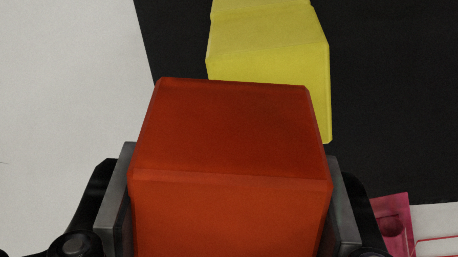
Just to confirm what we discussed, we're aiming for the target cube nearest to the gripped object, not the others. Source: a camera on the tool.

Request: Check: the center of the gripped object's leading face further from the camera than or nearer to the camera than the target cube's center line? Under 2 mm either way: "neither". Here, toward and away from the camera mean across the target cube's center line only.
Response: Nearer
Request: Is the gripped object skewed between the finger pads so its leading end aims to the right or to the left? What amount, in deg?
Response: 0°
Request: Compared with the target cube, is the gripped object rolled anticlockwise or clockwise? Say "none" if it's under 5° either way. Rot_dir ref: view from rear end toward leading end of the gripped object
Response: Clockwise
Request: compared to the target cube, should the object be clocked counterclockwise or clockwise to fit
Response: counterclockwise
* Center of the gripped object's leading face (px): (228, 139)
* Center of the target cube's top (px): (272, 104)
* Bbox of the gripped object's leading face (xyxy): [158, 74, 308, 195]
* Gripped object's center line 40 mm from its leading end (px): (225, 222)
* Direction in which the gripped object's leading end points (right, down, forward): [0.04, -0.54, 0.84]
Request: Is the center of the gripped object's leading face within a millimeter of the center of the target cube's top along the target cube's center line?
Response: No
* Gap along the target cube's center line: 33.2 mm
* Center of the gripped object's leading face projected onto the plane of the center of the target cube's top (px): (230, 93)
